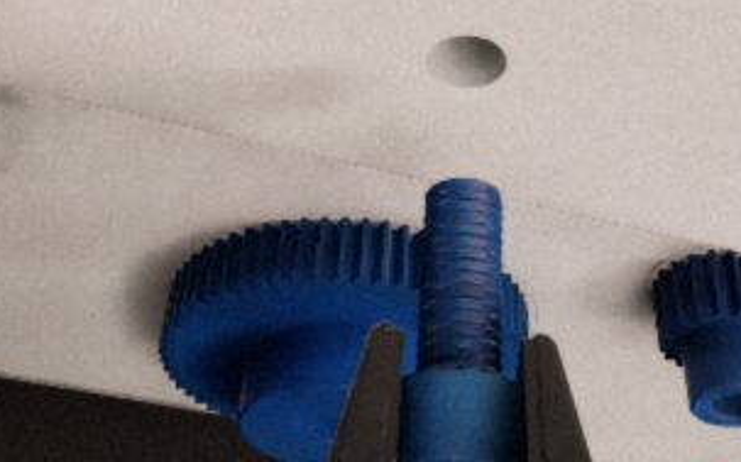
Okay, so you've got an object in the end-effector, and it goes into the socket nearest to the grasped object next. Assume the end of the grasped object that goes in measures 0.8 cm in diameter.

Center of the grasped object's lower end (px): (464,197)
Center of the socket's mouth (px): (465,63)
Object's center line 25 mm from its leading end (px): (456,449)
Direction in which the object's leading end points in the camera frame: [0.05, -0.76, 0.65]
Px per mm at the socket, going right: 8.9
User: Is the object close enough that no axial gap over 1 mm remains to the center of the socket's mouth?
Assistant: No
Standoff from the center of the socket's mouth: 16.5 mm
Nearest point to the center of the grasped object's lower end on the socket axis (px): (465,187)
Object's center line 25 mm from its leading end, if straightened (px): (462,441)
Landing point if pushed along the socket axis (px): (464,74)
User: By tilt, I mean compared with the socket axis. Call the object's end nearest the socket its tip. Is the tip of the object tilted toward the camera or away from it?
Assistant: toward
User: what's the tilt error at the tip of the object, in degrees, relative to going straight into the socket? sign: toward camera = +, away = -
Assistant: +4.3°
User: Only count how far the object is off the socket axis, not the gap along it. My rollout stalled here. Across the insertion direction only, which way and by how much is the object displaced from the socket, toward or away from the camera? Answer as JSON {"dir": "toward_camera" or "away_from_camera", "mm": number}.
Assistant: {"dir": "away_from_camera", "mm": 1.8}
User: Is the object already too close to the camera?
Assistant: No
